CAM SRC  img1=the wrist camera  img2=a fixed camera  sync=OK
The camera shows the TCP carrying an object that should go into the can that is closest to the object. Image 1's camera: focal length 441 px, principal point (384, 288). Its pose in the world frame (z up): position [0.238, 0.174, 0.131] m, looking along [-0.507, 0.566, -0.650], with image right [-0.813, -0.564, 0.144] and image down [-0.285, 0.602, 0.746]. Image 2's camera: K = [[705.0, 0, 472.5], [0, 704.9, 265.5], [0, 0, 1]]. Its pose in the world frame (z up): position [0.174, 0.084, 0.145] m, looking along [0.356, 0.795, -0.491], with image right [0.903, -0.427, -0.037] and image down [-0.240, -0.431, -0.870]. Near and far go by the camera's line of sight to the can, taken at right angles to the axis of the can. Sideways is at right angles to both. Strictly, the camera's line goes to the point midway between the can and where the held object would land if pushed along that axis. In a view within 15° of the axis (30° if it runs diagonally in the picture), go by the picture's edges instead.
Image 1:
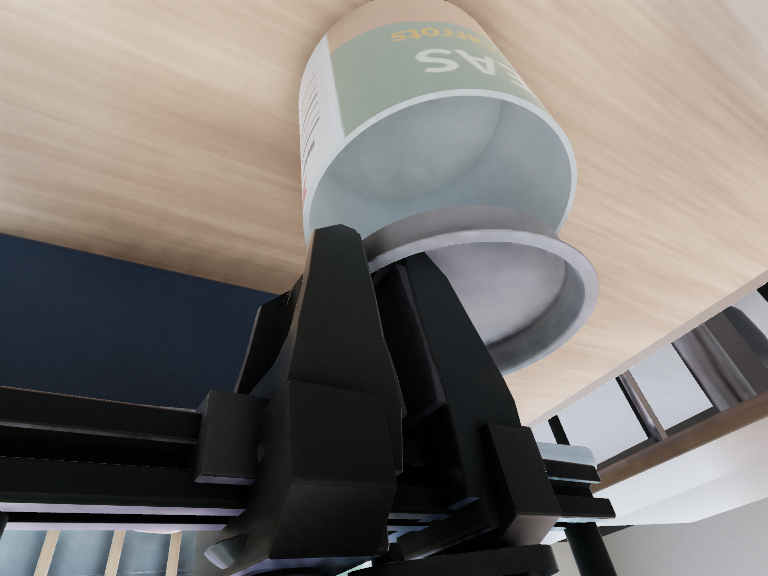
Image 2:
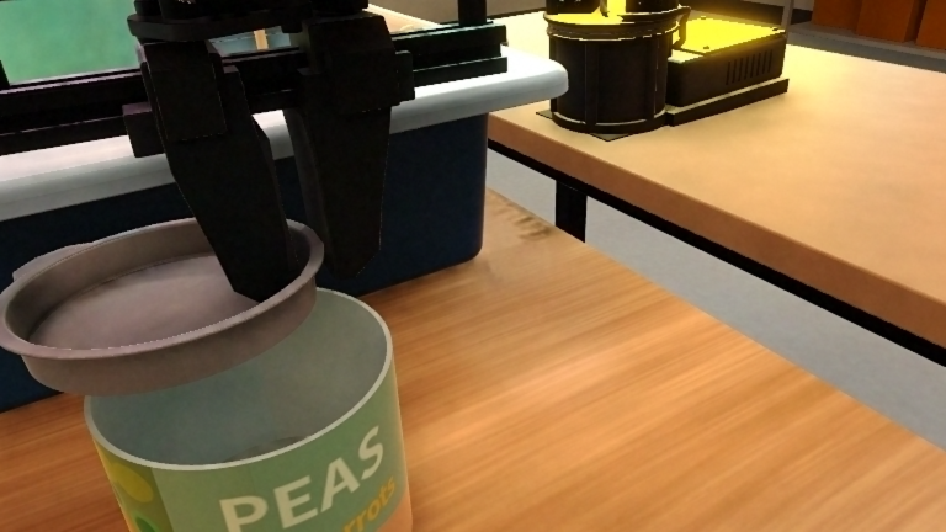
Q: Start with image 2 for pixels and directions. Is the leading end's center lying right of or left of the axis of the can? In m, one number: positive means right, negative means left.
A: -0.0104
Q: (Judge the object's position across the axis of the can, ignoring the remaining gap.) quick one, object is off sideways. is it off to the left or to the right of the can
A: to the left
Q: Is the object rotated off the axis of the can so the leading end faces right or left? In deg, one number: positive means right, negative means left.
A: 0
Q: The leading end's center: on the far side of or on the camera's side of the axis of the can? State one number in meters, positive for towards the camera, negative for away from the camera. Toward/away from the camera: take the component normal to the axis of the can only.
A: -0.0133
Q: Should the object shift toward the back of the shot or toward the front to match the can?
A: Toward the front
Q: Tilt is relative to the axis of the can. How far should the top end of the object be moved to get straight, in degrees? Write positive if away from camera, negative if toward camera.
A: -5°
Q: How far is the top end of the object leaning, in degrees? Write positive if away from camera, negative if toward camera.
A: +5°
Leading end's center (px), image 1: (445, 294)
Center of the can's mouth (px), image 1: (441, 224)
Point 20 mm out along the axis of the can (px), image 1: (463, 288)
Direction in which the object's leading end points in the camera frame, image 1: [-0.10, -0.79, 0.60]
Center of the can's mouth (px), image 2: (245, 361)
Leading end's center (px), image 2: (179, 314)
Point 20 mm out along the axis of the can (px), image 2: (225, 280)
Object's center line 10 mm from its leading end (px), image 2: (167, 273)
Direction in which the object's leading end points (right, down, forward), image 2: [0.08, 0.90, 0.43]
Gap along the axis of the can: 0.0075 m
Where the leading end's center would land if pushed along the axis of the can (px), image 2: (187, 342)
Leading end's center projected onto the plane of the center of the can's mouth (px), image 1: (438, 273)
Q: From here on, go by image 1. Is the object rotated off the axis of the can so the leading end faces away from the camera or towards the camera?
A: Towards
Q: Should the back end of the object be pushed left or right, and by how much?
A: Right, 3°
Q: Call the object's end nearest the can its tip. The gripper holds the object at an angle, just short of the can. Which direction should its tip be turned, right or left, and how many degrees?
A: Left, 3 degrees
